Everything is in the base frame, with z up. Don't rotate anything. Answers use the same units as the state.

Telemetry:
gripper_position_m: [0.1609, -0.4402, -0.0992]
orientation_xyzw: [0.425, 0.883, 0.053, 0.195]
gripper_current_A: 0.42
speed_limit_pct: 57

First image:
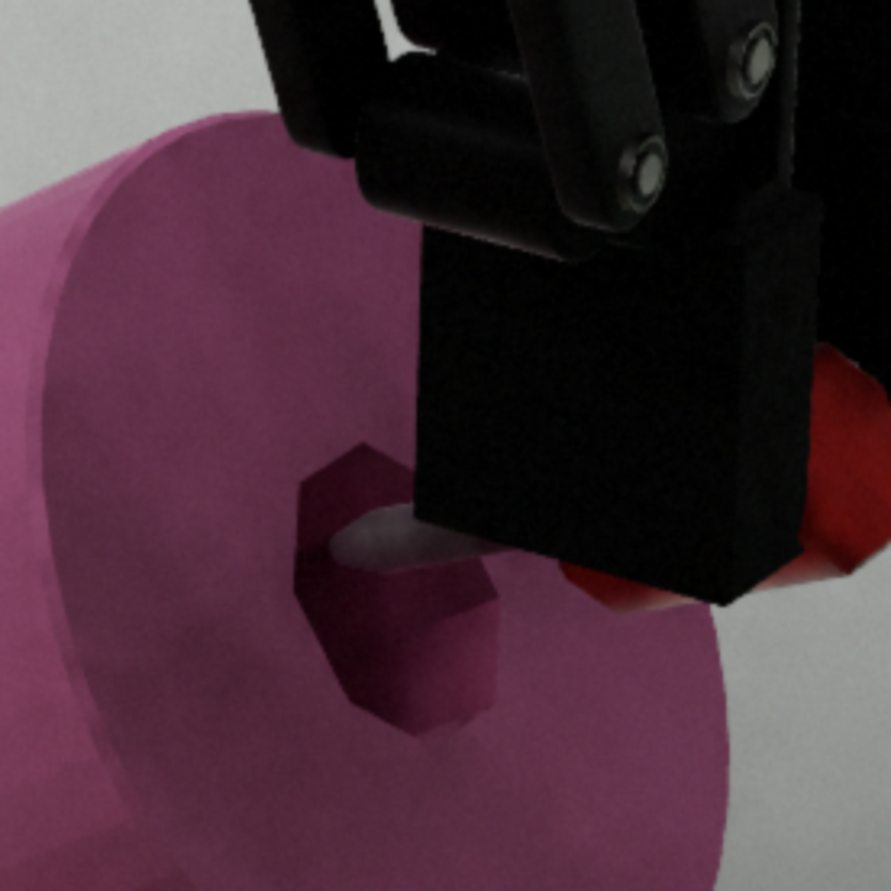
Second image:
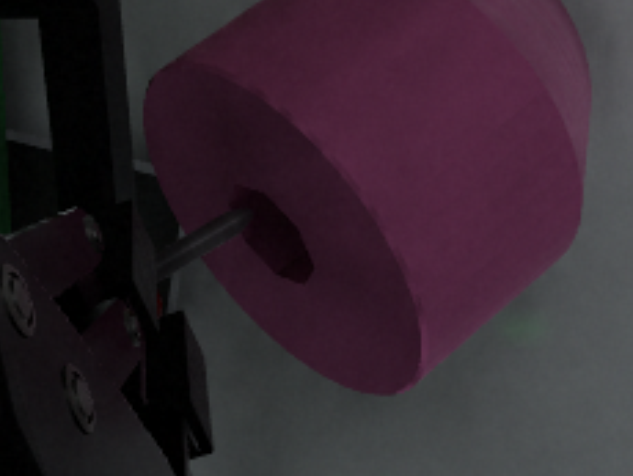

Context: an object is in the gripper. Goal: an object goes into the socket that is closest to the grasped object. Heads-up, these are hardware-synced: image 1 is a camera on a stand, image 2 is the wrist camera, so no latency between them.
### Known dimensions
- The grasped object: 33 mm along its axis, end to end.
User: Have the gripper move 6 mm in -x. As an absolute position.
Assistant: [0.1549, -0.4402, -0.0992]
